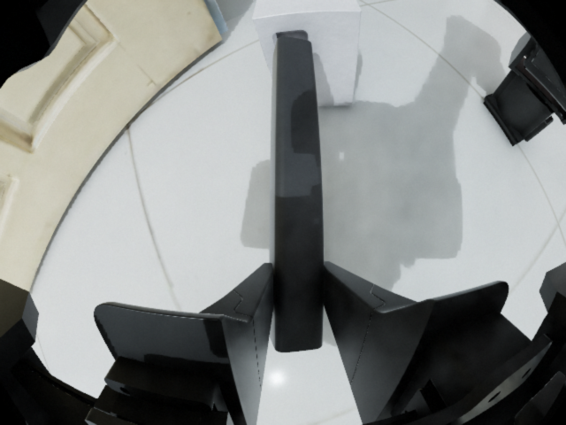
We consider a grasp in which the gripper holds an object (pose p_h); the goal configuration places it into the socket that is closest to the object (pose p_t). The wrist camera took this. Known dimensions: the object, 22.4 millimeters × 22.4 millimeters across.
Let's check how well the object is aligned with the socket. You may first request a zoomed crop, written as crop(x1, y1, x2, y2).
crop(200, 0, 410, 210)
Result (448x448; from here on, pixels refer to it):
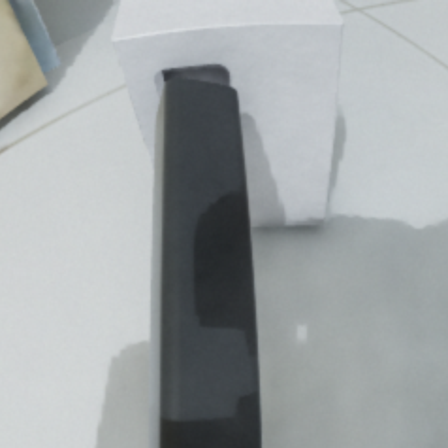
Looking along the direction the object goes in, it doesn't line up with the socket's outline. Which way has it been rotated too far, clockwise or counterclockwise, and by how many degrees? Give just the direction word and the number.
clockwise 21.3
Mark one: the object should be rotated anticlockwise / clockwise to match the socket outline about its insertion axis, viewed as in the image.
anticlockwise
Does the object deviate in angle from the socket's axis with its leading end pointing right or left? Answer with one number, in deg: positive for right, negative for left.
-1.1
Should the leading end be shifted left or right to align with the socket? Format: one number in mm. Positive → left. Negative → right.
0.2
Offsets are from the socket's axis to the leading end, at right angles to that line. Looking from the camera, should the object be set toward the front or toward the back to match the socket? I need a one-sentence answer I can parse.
It should be set toward the back.
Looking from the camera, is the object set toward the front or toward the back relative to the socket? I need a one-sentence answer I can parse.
It is set toward the front.
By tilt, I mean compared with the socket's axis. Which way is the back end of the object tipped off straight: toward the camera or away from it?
The back end is tipped away from the camera.
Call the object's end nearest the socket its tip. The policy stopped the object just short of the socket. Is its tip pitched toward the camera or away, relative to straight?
Its tip is pitched toward the camera.
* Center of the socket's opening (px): (194, 94)
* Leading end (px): (195, 105)
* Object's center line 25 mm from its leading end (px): (197, 161)
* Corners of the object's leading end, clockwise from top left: (166, 74), (241, 87), (220, 134), (153, 124)
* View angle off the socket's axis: 35.9°
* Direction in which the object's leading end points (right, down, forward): [0.00, -0.99, 0.15]
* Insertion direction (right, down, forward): [0.02, -0.98, 0.22]
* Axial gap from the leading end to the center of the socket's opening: 15.3 mm
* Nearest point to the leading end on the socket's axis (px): (195, 120)
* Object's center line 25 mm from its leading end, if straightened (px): (195, 157)
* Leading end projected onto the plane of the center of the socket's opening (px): (195, 79)
